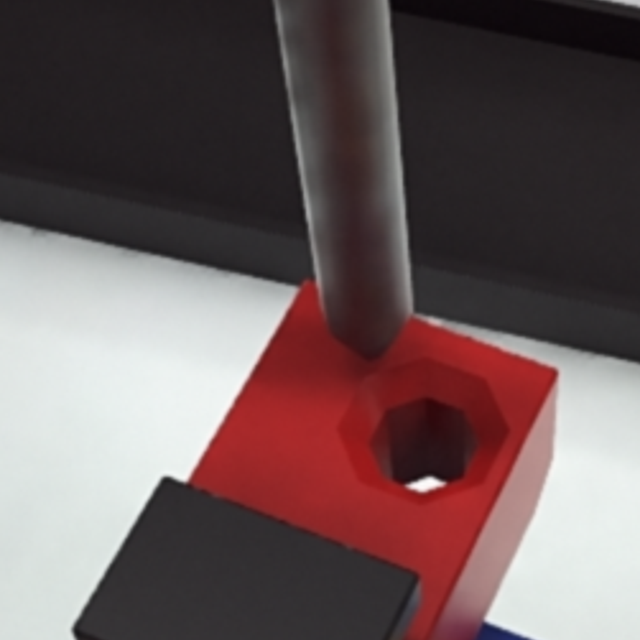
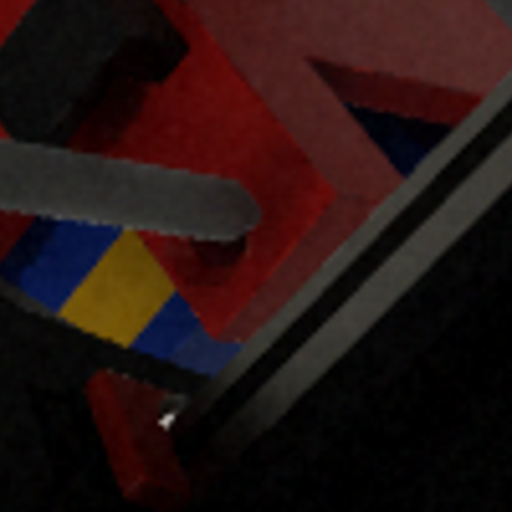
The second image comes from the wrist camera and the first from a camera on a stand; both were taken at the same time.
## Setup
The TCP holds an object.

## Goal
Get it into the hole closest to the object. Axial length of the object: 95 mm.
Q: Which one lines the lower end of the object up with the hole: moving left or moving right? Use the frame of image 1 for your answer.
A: Right
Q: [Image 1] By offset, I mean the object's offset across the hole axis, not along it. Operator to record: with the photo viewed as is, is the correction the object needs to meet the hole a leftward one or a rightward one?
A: Rightward
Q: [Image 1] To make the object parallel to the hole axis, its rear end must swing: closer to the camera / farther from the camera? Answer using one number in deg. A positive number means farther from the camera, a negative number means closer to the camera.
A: -1
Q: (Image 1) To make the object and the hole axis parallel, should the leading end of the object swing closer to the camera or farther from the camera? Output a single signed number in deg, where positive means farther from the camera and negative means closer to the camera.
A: 1
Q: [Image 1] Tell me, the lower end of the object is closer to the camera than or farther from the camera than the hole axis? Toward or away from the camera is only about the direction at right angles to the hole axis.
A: Farther
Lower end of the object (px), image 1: (371, 349)
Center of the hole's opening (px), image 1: (423, 429)
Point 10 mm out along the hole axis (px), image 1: (418, 352)
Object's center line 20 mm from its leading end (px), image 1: (350, 169)
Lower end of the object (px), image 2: (254, 215)
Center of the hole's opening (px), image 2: (206, 229)
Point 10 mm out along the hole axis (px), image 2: (142, 220)
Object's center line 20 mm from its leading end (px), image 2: (125, 194)
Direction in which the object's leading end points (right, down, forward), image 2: [0.71, 0.21, 0.68]
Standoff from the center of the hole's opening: 1.3 mm
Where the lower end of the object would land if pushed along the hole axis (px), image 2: (262, 216)
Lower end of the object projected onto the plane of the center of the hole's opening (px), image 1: (372, 359)
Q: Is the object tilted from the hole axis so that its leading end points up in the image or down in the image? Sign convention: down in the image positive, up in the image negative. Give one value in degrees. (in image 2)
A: 0
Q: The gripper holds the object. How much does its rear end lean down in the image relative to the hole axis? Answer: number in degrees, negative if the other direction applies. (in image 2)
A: 0
